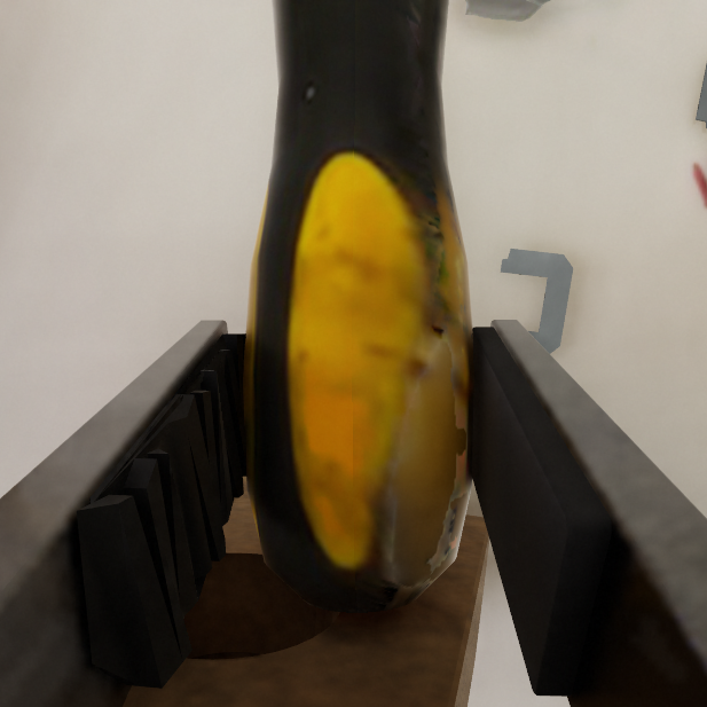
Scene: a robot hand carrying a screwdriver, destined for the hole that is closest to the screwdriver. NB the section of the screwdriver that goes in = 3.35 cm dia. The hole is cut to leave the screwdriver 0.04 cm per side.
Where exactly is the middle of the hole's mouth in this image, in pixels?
(229, 595)
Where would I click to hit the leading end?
(359, 598)
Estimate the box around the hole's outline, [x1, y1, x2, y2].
[104, 552, 341, 659]
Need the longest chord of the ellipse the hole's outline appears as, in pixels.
238 px
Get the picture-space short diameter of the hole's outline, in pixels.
106 px
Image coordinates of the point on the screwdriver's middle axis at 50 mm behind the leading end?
(363, 266)
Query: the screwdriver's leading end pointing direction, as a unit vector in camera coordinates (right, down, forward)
[-0.01, 1.00, 0.05]
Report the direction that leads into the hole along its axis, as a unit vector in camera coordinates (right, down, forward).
[-0.08, 0.98, 0.18]
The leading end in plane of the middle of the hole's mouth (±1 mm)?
yes
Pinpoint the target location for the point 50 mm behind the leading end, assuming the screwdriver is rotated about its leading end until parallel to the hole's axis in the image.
(386, 258)
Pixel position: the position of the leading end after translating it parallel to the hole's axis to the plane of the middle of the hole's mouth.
(358, 603)
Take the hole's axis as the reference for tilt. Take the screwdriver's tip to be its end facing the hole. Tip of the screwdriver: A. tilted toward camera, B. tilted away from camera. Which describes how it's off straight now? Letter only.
A
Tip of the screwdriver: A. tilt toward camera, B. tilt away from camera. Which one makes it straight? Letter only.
B
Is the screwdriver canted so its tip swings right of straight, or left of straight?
Right
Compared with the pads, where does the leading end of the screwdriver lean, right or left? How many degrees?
left, 1°
